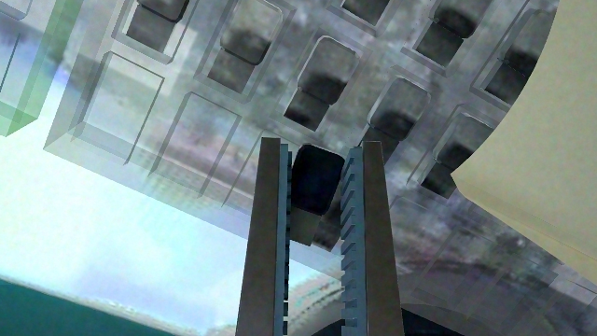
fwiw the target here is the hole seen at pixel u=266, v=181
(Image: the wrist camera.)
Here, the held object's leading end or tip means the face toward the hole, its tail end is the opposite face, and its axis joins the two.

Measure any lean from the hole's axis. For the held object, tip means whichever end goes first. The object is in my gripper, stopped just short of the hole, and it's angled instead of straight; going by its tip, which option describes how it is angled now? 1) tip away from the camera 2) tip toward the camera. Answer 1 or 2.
1
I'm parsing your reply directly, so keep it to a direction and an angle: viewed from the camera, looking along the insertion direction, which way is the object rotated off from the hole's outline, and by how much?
counterclockwise 8°
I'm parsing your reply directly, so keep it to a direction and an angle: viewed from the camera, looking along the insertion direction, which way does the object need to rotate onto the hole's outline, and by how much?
clockwise 8°
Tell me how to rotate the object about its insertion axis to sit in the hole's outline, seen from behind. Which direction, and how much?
Clockwise, 8 degrees
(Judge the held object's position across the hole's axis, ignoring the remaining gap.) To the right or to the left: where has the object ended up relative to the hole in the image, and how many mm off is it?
To the right, 13.4 mm
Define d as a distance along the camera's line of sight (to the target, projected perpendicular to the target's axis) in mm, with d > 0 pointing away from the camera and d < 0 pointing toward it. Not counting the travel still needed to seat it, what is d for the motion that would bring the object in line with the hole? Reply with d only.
4.5
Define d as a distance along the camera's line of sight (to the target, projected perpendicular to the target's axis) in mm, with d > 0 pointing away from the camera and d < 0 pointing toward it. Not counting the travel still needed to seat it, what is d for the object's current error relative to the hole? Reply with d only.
-4.5
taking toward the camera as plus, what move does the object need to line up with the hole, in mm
-4.5 mm
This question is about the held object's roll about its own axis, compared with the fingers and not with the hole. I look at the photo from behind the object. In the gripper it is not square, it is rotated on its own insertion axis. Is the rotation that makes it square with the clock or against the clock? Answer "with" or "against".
against
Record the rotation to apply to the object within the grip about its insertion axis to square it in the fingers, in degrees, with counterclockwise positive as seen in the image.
+18°
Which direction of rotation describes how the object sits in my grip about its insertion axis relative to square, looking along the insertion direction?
Clockwise
